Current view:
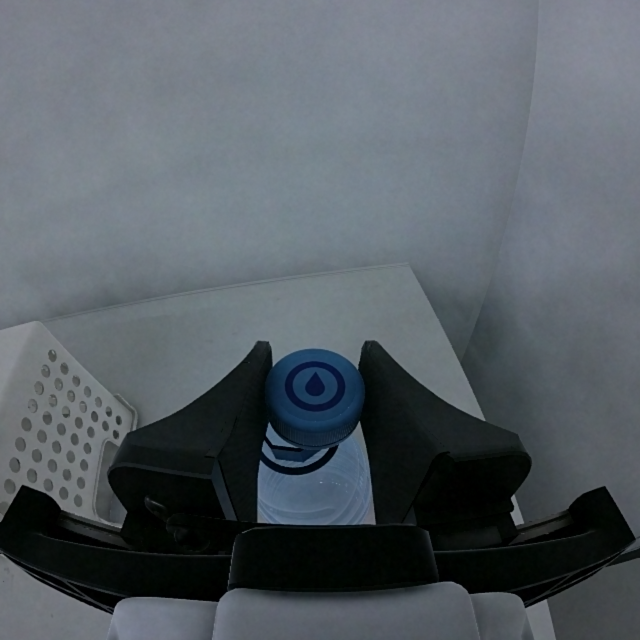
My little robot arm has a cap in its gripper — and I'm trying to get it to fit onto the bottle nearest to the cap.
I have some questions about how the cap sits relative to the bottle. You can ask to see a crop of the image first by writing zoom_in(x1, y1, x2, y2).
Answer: zoom_in(190, 280, 380, 470)
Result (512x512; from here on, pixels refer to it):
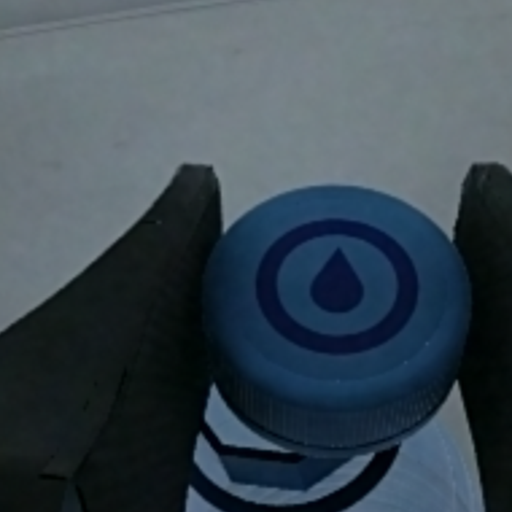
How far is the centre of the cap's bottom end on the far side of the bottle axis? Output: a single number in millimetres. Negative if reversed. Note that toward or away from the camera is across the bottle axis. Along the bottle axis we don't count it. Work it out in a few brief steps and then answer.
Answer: Leading end at (333, 342), bottle at (272, 372)
Gap along the axis ≈ 3.3 mm
Pushed straight on, it lands at (335, 355)
Its miss has a component of 3.5 px further from the camera
Scale that way ≈ 6.87 px/mm
Offset = 3.5 / 6.87 = 0.5 mm
So: +0.5
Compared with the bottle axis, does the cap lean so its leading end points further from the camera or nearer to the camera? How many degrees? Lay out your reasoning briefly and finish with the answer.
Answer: Leading end at (333, 342)
10 mm back along its center line: (336, 299)
If it were straight, that would be at (326, 299)
The difference has a component of 2.0 px nearer to the camera
At about 7.33 px/mm, that's 2.0 / 7.33 = 0.3 mm
Its back end leans asin(0.3 / 10) = 2° that way, so its leading end points further from the camera
So: further, 2 degrees
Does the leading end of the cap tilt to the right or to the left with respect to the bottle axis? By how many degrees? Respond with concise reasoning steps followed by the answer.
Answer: Leading end at (333, 342)
10 mm back along its center line: (336, 299)
If it were straight, that would be at (326, 299)
The difference has a component of 9.4 px to the right
At about 8.77 px/mm, that's 9.4 / 8.77 = 1.1 mm
Its back end leans asin(1.1 / 10) = 6° that way, so its leading end points to the left
So: left, 6 degrees
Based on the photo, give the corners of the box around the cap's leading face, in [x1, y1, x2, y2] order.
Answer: [206, 240, 459, 459]
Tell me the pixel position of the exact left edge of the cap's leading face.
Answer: (207, 362)
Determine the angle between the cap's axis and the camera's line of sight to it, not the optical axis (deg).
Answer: 30 degrees
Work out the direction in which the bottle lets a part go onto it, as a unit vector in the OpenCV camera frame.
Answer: [0.07, 0.70, 0.71]
